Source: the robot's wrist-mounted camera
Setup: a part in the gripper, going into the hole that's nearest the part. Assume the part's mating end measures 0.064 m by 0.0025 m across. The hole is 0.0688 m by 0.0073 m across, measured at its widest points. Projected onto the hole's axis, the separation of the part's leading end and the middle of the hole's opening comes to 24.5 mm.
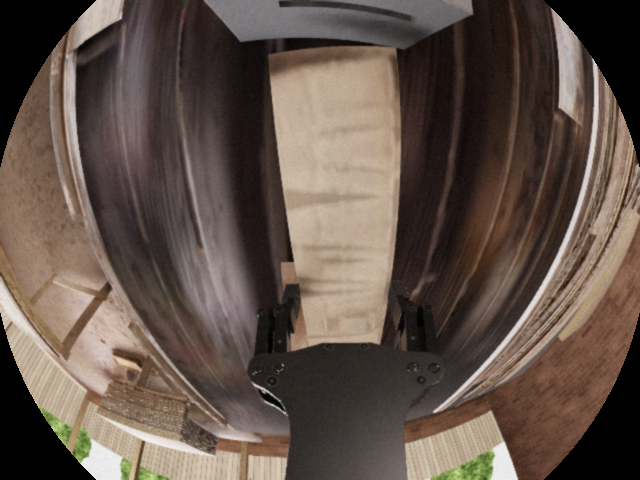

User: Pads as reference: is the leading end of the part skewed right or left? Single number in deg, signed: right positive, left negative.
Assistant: -1
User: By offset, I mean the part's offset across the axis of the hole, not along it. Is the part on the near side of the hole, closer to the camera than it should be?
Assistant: No
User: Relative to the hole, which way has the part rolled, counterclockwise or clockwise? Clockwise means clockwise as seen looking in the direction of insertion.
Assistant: counterclockwise
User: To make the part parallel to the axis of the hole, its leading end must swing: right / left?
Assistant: right
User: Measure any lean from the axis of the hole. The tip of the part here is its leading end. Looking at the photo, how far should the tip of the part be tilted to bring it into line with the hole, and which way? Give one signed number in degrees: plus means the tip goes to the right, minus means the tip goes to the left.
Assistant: 6°
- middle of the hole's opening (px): (350, 6)
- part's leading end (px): (331, 47)
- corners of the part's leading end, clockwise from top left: (268, 54), (396, 47), (394, 48), (269, 55)
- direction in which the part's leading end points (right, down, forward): [-0.08, -0.87, -0.48]
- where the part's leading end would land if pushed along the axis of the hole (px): (332, 8)
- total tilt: 6°
